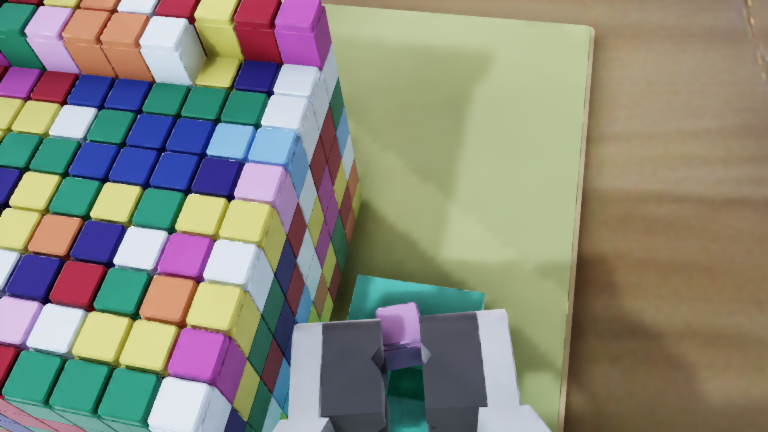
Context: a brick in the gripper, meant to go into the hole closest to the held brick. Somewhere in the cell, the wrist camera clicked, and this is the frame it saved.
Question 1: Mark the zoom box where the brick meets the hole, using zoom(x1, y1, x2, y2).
zoom(340, 302, 470, 432)
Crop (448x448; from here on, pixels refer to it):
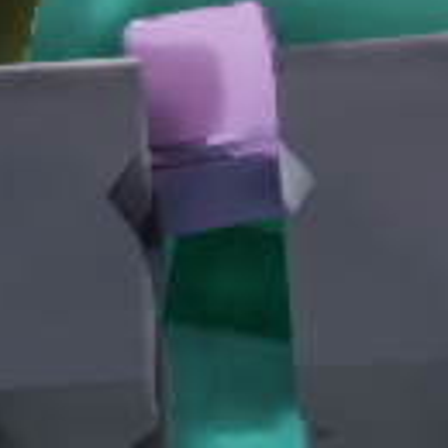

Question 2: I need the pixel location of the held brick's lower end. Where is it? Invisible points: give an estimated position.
(217, 160)

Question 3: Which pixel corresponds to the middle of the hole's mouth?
(230, 256)

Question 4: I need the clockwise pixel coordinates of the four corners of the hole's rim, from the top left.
(172, 174), (317, 198), (291, 342), (142, 316)

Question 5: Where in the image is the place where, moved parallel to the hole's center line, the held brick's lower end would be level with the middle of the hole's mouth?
(225, 206)

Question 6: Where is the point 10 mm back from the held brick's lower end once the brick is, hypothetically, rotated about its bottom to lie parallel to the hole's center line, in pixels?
(205, 87)

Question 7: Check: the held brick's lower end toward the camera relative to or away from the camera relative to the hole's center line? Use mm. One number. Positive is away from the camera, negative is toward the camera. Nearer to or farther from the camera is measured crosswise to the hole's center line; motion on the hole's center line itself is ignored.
3.0

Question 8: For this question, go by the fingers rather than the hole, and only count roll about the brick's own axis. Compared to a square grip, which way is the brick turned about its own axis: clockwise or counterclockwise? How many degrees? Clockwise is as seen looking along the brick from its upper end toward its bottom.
7° counterclockwise

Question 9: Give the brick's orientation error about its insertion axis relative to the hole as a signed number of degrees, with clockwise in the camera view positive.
-21°

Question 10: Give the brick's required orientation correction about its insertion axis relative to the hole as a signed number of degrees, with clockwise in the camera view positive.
21°

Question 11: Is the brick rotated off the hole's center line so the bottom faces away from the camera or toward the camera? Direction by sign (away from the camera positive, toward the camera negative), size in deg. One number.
-1
